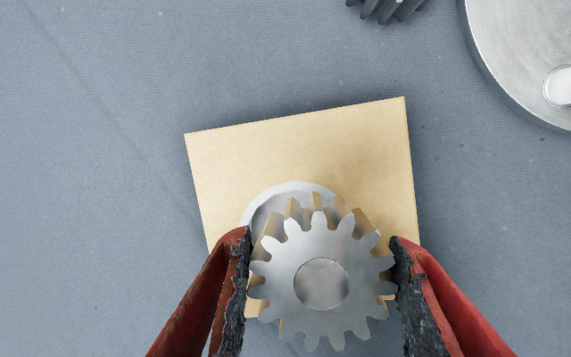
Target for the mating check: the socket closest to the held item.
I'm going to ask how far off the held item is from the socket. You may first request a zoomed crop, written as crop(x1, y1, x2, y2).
crop(190, 87, 460, 357)
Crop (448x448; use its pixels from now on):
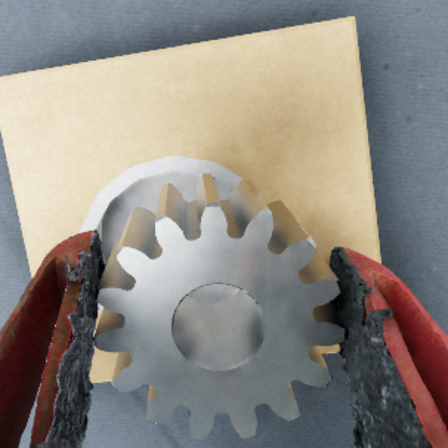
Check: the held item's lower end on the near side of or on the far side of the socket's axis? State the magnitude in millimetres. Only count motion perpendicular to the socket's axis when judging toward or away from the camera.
Near side, 4 mm
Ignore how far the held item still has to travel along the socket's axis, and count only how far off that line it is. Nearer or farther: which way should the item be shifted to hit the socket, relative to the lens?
Farther
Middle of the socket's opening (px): (178, 256)
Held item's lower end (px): (210, 269)
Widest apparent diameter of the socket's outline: 175 px
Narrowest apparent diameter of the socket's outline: 166 px
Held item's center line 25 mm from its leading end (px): (218, 326)
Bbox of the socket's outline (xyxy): [92, 170, 266, 337]
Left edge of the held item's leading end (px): (112, 274)
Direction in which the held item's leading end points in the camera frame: [0.05, -0.15, 0.99]
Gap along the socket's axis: 18 mm
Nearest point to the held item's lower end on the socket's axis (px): (178, 287)
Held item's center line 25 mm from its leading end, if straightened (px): (218, 326)
